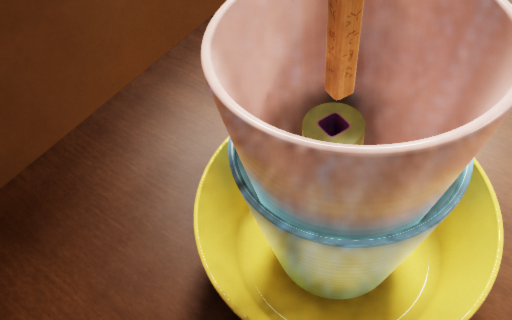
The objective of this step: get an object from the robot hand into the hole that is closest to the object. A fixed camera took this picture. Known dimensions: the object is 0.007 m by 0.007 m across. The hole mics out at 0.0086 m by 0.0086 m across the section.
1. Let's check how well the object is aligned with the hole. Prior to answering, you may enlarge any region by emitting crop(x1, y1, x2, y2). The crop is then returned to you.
crop(220, 0, 430, 210)
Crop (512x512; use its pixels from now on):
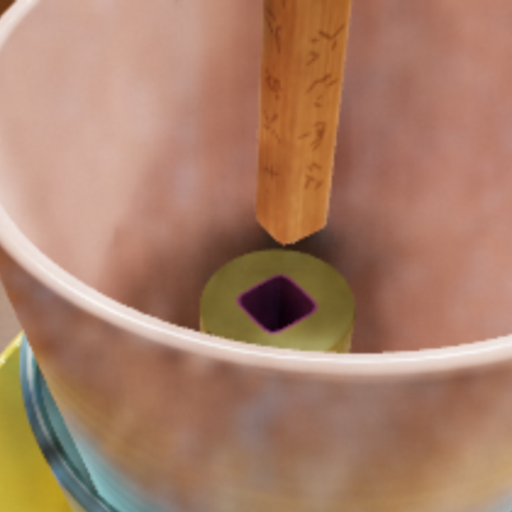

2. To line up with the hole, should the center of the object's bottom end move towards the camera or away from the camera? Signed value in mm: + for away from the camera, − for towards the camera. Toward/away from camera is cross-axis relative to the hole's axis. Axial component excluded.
4.7

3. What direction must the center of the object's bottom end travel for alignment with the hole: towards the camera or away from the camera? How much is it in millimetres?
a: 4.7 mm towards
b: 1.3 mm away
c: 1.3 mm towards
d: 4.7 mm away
d

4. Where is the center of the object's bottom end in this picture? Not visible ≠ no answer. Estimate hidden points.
(290, 222)

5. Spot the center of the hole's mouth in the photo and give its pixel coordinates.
(276, 303)

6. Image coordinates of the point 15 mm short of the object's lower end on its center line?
(297, 123)

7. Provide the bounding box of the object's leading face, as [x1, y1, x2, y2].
[250, 196, 330, 250]

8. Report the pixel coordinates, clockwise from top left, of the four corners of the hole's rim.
(234, 299), (281, 272), (319, 307), (271, 335)

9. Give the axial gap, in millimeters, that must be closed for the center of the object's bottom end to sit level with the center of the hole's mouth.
20.3 mm

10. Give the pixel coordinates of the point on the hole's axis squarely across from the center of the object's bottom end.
(283, 196)

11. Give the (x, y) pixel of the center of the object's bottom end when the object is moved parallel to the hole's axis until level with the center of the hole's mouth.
(282, 328)

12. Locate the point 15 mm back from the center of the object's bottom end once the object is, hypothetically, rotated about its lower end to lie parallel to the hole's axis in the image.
(297, 123)
